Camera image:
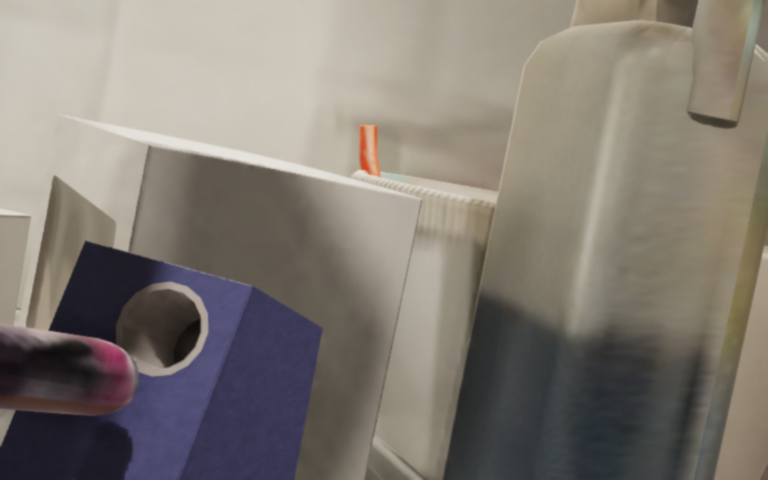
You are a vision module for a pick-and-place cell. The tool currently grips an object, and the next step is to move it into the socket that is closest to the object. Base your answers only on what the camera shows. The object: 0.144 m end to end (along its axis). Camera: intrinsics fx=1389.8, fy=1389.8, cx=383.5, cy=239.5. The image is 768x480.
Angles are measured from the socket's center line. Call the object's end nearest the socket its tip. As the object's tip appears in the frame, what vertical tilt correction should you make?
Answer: Tip tilted down
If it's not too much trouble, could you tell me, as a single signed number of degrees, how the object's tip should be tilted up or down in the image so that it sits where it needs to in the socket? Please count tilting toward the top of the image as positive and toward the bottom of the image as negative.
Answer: -10°
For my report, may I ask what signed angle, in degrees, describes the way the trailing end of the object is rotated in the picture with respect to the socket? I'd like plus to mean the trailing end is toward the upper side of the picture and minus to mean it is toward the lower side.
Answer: -10°
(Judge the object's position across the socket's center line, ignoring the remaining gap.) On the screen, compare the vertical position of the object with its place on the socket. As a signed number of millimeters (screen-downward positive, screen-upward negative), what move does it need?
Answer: -12.5 mm
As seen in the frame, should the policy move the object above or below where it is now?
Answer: Above
